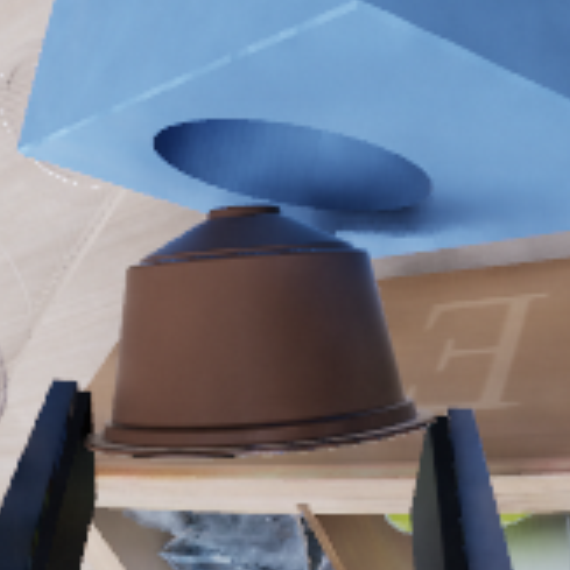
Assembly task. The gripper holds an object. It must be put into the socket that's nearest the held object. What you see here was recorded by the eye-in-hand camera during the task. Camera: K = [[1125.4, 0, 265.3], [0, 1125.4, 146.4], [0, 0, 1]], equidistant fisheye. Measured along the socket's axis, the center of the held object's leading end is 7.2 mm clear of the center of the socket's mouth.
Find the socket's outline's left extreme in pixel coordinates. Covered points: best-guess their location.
(152, 145)
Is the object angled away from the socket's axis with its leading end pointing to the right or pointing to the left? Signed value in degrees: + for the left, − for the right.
+14
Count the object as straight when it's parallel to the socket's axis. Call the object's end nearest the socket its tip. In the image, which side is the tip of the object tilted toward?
Left
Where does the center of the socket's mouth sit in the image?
(291, 169)
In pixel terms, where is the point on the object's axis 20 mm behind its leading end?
(253, 335)
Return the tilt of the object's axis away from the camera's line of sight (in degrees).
85
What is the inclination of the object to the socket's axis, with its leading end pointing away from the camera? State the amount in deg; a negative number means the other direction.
-9
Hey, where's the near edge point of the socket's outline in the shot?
(302, 125)
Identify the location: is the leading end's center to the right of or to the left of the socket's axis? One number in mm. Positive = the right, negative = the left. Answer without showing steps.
-6
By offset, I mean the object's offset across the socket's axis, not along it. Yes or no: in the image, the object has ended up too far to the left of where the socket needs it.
Yes
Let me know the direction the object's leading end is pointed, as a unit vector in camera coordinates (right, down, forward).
[-0.08, -0.99, 0.14]
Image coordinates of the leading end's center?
(243, 207)
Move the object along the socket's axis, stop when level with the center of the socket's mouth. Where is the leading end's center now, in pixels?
(251, 164)
